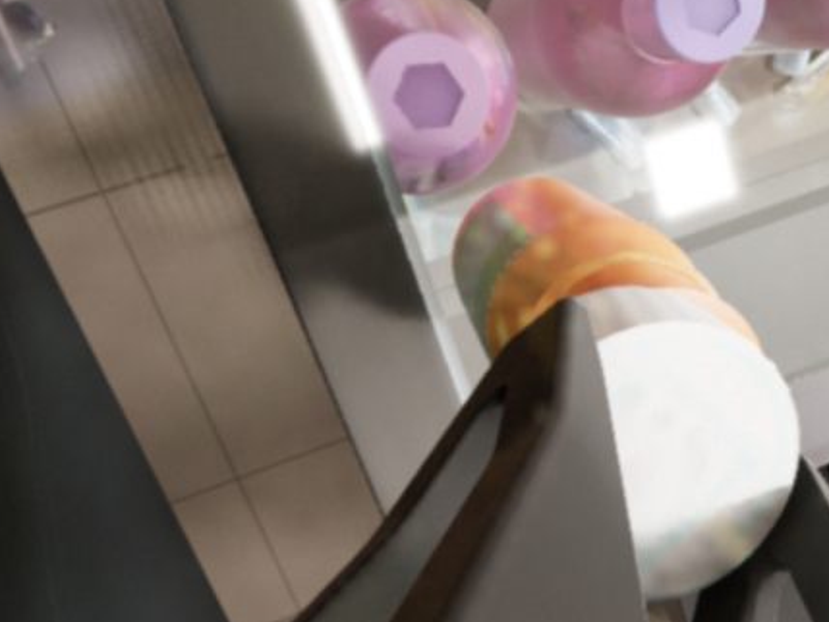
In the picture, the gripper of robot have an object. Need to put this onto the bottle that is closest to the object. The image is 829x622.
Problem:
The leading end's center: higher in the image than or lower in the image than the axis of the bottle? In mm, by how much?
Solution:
3.2 mm higher
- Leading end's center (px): [617, 415]
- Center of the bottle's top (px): [663, 396]
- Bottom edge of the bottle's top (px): [660, 499]
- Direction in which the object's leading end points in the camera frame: [-0.26, -0.25, 0.93]
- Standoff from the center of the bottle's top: 13.4 mm
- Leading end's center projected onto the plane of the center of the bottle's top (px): [595, 385]
